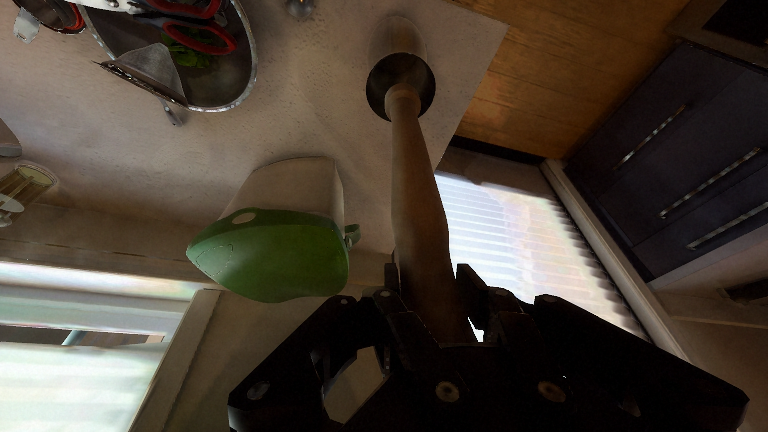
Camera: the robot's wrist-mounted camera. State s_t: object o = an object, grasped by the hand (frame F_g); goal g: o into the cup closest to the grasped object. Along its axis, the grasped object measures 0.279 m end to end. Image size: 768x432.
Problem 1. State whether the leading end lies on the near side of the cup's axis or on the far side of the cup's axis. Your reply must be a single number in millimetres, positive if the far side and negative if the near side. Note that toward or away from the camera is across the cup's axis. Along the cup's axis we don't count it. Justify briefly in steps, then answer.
Leading end at (401, 99), cup at (400, 90)
Gap along the axis ≈ 7.2 mm
Pushed straight in, it lands at (401, 97)
Its miss has a component of 6.2 px to the far side
Scale that way ≈ 0.86 px/mm
Offset = 6.2 / 0.86 = 7.2 mm
Answer: 7.2
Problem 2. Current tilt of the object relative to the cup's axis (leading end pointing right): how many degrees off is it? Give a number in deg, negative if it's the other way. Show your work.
Leading end at (401, 99)
50 mm back along its center line: (404, 122)
If it were straight, that would be at (404, 121)
The difference has a component of 0.2 px right
At about 0.98 px/mm, that's 0.2 / 0.98 = 0.2 mm
Its tail end leans asin(0.2 / 50) = 0° that way
Answer: 0
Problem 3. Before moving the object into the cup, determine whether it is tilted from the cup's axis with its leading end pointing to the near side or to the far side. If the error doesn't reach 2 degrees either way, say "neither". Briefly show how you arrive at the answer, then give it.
Leading end at (401, 99)
50 mm back along its center line: (404, 122)
If it were straight, that would be at (404, 121)
The difference has a component of 0.9 px to the far side
At about 0.9 px/mm, that's 0.9 / 0.9 = 1.0 mm
Its tail end leans asin(1.0 / 50) = 1° that way, so its leading end points to the near side
Answer: neither
